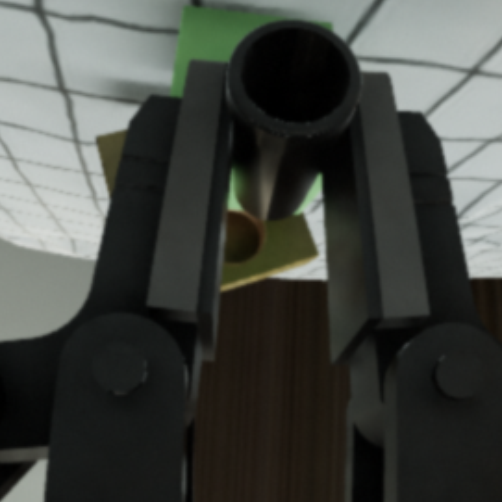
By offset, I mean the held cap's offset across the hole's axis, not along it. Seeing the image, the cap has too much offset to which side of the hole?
The right
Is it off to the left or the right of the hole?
right
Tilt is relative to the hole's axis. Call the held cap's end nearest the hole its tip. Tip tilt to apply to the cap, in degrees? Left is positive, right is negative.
+4°
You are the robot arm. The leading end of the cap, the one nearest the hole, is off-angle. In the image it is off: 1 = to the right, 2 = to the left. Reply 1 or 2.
1
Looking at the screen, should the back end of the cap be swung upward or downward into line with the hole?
downward
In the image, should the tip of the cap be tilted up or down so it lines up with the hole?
up
